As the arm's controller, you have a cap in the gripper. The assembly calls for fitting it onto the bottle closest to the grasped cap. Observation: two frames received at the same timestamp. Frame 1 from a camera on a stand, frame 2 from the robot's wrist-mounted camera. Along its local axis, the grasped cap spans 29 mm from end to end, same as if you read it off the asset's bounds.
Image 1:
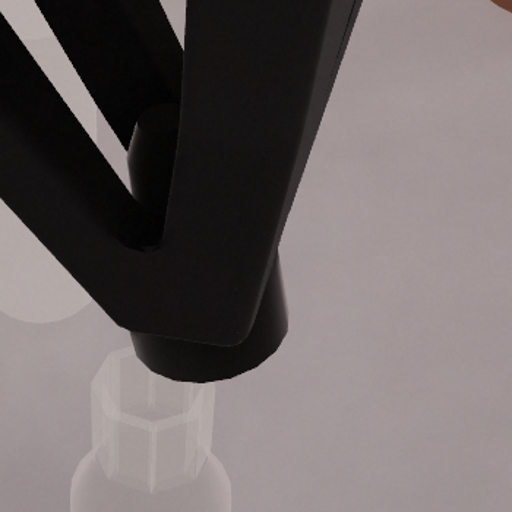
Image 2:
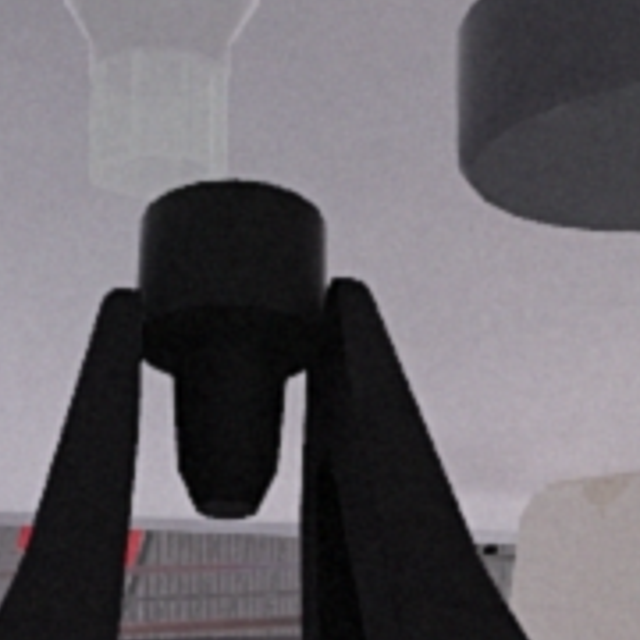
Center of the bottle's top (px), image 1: [153, 383]
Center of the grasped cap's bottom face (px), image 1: [209, 326]
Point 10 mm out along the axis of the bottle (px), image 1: [154, 320]
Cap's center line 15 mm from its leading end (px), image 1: [187, 224]
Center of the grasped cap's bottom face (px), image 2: [232, 227]
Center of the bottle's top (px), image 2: [158, 176]
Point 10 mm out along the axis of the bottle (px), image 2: [155, 275]
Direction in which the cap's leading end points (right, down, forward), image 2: [0.02, -0.89, 0.46]
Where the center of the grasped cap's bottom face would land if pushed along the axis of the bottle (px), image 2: [232, 192]
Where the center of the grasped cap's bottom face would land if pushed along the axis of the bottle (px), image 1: [208, 348]
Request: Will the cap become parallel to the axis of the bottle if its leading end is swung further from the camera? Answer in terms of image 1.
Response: Yes
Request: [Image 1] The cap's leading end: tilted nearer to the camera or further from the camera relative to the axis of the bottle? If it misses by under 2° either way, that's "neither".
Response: Nearer
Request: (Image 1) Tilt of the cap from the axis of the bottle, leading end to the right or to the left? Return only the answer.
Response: Right
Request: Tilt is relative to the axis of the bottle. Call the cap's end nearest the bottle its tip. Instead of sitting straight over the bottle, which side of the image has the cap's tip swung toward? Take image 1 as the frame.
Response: Right
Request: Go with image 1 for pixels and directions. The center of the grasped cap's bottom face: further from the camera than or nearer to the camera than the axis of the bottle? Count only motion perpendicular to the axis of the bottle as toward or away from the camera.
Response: Further
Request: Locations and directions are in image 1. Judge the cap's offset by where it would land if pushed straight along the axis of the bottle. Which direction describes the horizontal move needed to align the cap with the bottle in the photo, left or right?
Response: Left
